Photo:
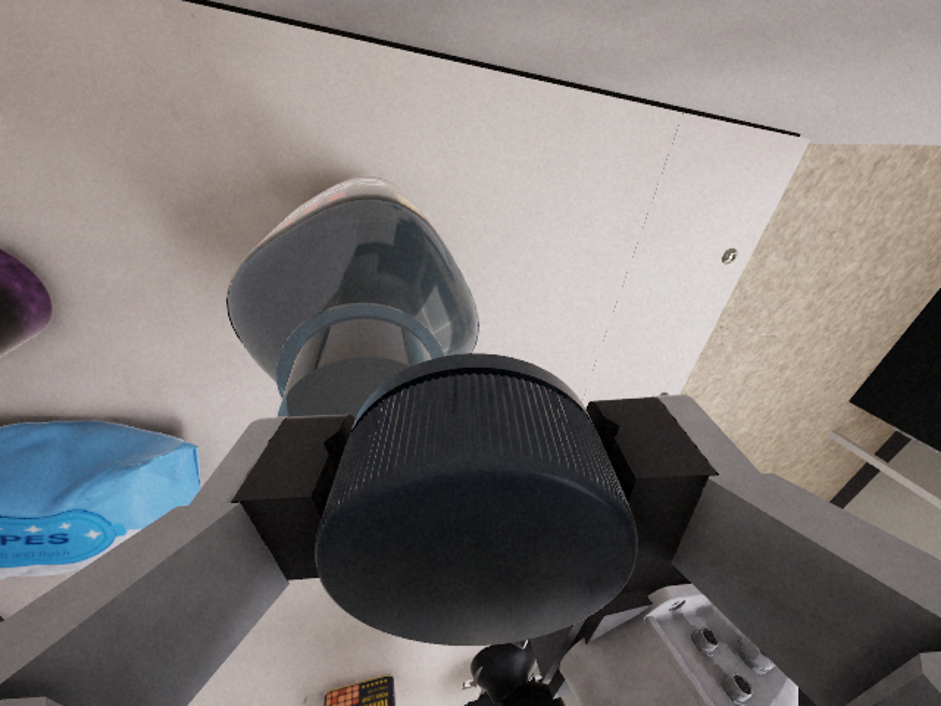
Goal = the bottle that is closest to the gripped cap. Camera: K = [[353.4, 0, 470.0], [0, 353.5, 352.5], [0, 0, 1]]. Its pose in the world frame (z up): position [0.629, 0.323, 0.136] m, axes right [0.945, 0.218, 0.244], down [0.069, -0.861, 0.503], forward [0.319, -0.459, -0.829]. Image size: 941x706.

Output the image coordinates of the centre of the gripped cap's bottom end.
(472, 456)
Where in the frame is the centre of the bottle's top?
(367, 426)
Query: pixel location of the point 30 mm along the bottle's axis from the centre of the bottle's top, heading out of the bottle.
(367, 580)
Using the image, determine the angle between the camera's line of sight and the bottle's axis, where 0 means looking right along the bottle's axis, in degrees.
41
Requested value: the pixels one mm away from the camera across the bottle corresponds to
3.8
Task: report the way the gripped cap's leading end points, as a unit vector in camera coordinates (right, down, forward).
[-0.03, -0.51, 0.86]
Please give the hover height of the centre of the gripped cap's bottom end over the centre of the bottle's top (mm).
17.5
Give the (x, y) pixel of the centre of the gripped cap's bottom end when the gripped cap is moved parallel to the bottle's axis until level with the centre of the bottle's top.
(451, 392)
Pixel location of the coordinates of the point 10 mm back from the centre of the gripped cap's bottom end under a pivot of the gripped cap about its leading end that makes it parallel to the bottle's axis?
(490, 509)
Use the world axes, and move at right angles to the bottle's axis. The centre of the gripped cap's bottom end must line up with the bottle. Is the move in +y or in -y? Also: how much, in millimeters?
9.1 mm -y
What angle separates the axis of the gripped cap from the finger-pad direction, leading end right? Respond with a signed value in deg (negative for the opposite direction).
0
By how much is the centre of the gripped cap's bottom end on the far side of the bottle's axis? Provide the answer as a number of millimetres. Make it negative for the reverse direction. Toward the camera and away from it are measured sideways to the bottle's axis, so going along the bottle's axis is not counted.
-4.8
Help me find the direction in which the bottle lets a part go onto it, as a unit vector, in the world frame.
[0.00, 0.00, -1.00]
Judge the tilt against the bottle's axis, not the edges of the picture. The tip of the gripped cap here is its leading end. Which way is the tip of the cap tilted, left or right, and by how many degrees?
Right, 12 degrees
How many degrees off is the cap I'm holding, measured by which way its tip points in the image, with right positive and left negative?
12°
